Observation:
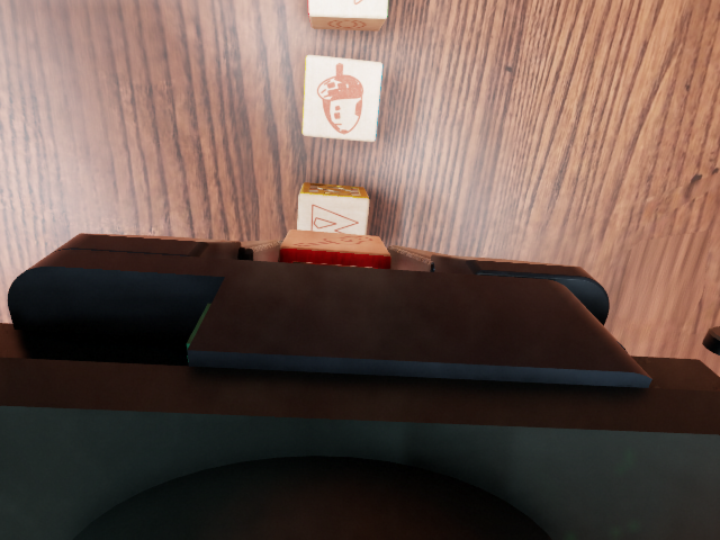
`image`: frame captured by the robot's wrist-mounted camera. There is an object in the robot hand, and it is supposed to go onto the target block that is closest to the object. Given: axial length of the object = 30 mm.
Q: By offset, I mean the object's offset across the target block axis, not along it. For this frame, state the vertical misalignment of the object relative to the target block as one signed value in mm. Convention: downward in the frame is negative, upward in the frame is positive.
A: -4 mm

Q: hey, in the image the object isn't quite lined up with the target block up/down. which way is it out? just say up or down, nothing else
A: down
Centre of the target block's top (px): [332, 230]
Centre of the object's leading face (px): [331, 276]
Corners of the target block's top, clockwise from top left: [298, 192], [370, 197], [364, 265], [295, 261]
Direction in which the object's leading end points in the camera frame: [-0.06, -0.24, 0.97]
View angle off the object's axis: 15.0 deg
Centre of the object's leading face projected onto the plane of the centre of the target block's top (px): [331, 238]
